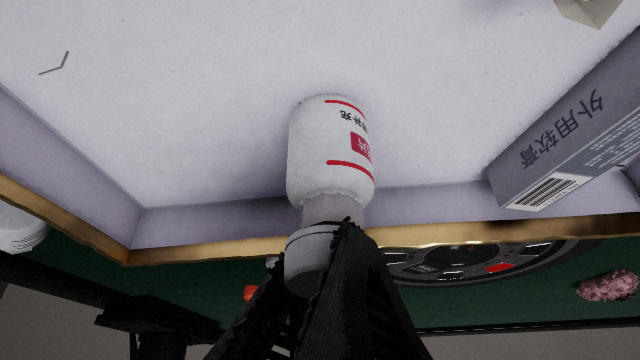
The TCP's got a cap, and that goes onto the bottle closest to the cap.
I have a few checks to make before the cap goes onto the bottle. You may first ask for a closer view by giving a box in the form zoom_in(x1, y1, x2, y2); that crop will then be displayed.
zoom_in(290, 180, 430, 320)
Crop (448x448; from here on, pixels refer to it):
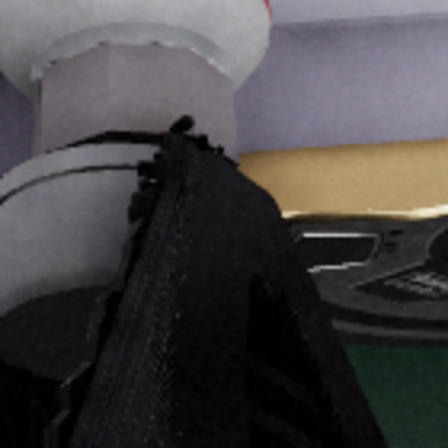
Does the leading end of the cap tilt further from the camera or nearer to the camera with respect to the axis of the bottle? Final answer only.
Further
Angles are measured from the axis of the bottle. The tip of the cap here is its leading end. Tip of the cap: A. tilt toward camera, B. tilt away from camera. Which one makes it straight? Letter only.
A
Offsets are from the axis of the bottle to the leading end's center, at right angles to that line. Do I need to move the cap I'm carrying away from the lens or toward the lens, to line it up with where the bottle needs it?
I need to move it toward the lens.
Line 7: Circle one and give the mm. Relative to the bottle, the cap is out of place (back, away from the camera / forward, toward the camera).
Back, away from the camera, 1.8 mm
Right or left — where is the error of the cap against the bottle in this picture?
Left
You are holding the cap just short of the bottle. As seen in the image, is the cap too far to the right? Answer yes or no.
No
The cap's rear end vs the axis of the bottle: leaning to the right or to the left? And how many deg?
1° right
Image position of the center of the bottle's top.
(134, 177)
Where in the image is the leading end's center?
(112, 209)
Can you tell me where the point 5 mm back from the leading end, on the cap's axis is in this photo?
(114, 249)
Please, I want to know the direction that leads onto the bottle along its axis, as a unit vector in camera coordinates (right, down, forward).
[-0.01, -0.83, 0.56]
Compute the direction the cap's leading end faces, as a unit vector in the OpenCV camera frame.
[-0.02, -0.77, 0.64]
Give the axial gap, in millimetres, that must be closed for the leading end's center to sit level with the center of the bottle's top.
3.2 mm
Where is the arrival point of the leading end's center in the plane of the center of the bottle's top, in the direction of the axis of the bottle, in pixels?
(112, 184)
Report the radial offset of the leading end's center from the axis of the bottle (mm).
3.2
